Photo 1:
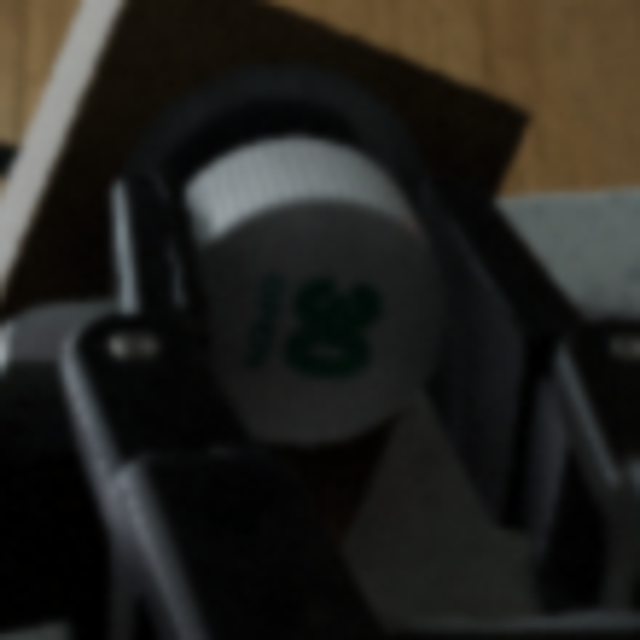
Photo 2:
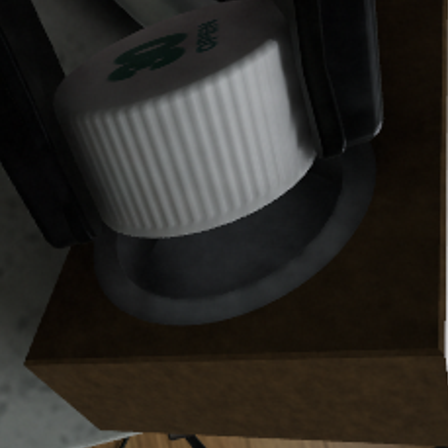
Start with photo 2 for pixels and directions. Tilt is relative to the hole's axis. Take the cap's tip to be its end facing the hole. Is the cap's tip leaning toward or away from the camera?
It's leaning toward the camera.
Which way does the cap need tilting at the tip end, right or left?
Right
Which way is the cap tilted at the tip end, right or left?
Left
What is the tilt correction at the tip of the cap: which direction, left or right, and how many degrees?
Right, 8.8°
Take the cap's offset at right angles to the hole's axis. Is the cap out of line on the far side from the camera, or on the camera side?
On the far side from the camera, 2.0 mm.
